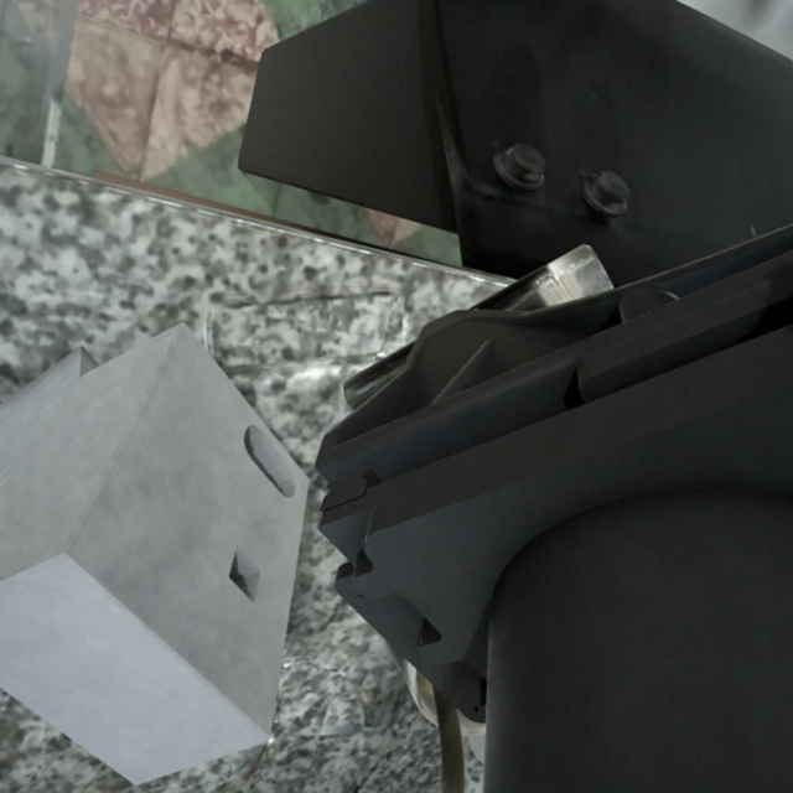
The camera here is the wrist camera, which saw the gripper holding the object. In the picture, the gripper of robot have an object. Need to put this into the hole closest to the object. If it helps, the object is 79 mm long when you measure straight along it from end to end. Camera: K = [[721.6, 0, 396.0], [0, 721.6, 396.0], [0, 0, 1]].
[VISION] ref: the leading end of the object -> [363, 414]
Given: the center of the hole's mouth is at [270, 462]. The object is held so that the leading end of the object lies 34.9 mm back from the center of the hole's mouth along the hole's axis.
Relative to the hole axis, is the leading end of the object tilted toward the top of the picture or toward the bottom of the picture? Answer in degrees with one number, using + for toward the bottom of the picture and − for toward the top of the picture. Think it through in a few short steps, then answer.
Leading end at [363, 414]
50 mm back along its center line: [511, 331]
If it were straight, that would be at [517, 344]
The difference has a component of 14.5 px toward the top of the picture
At about 3.58 px/mm, that's 14.5 / 3.58 = 4.1 mm
Its rear end leans asin(4.1 / 50) = 5° that way, so its leading end points toward the bottom of the picture
So: 5
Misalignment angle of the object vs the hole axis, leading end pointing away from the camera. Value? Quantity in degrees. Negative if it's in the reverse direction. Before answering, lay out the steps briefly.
If it were straight, the object would be seen about 72° from end-on
It's seen about 72° from end-on
Its rear end leans 72 - 72 = 0°
So: 0
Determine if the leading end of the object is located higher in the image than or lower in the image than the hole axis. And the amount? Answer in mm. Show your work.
Leading end at [363, 414], hole at [270, 462]
Gap along the axis ≈ 34.9 mm
Pushed straight in, it lands at [265, 458]
Its miss has a component of 5.2 px toward the top of the picture
Scale that way ≈ 3.21 px/mm
Offset = 5.2 / 3.21 = 1.6 mm
So: 1.6 mm higher
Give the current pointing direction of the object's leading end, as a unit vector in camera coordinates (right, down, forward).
[-0.84, 0.47, 0.27]
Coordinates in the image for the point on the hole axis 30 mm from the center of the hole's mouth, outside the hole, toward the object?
[353, 424]
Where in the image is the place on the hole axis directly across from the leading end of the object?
[367, 418]
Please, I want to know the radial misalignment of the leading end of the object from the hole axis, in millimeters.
2.9
